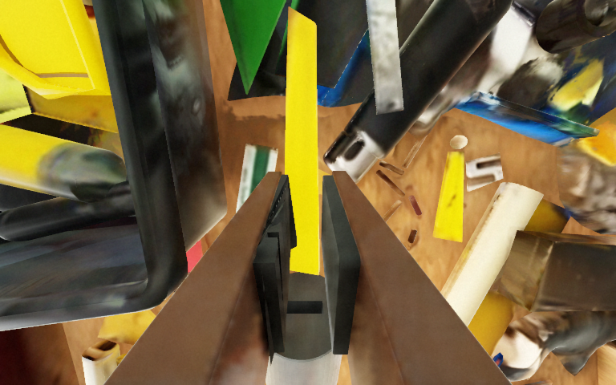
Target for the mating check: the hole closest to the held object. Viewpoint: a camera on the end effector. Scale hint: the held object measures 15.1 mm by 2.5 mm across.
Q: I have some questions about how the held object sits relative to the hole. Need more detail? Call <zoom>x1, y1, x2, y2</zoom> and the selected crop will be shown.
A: <zoom>180, 145, 420, 385</zoom>
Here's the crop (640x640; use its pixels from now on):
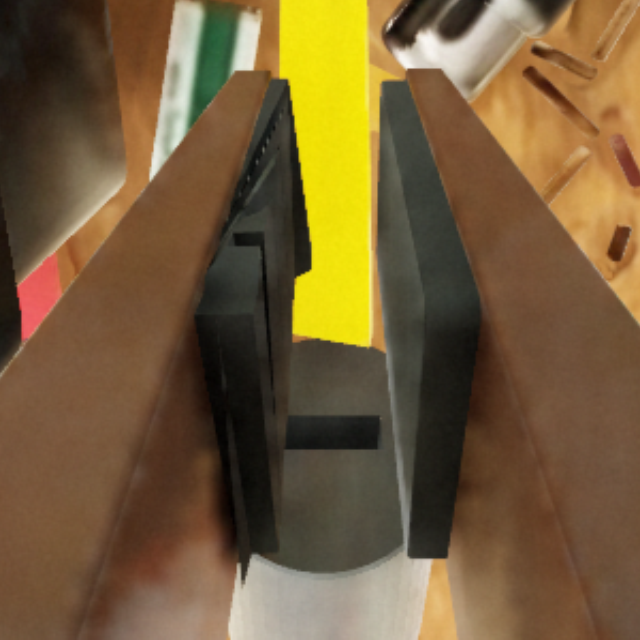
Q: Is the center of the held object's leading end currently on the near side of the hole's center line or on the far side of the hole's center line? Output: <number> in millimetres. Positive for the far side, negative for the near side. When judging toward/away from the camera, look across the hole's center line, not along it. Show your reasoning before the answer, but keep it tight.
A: Leading end at x=323, y=333, hole at x=326, y=431
Gap along the axis ≈ 17.7 mm
Pushed straight in, it lands at x=323, y=407
Its miss has a component of 24.1 px to the far side
Scale that way ≈ 5.56 px/mm
Offset = 24.1 / 5.56 = 4.3 mm
Answer: 4.3
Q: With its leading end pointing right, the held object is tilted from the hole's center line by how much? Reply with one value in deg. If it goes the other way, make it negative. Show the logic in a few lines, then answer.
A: Leading end at x=323, y=333
30 mm back along its center line: x=324, y=167
If it were straight, that would be at x=323, y=168
The difference has a component of 0.9 px right
At about 7.5 px/mm, that's 0.9 / 7.5 = 0.1 mm
Its rear end leans asin(0.1 / 30) = 0° that way
Answer: 0
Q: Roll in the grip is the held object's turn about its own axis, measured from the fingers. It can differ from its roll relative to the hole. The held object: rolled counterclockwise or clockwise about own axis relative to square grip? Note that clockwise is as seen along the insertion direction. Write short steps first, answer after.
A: Across its leading end, its midline runs from x=277, y=325 to x=370, y=341
Square in the fingers, that would run from x=275, y=332 to x=371, y=333
So it's rolled about 11° clockwise
Answer: Clockwise
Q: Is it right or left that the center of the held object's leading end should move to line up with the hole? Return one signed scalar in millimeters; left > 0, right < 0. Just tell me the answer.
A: -0.4
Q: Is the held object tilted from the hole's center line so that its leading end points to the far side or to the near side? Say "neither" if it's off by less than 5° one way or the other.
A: neither
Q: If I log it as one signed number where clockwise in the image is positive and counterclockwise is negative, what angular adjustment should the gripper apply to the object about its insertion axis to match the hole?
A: -12°
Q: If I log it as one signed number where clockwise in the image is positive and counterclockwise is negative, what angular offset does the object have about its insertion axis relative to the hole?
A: 12°
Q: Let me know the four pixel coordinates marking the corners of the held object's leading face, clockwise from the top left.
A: x=279, y=319, x=372, y=334, x=369, y=347, x=275, y=331
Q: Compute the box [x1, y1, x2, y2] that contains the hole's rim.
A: [268, 415, 383, 449]
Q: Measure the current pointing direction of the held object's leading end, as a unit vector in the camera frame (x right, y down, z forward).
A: [-0.02, 0.90, 0.43]
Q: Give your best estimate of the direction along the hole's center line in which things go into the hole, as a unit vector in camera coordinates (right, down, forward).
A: [-0.02, 0.90, 0.44]
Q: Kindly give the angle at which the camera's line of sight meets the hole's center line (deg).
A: 34°
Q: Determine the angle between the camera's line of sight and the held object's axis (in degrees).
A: 43°
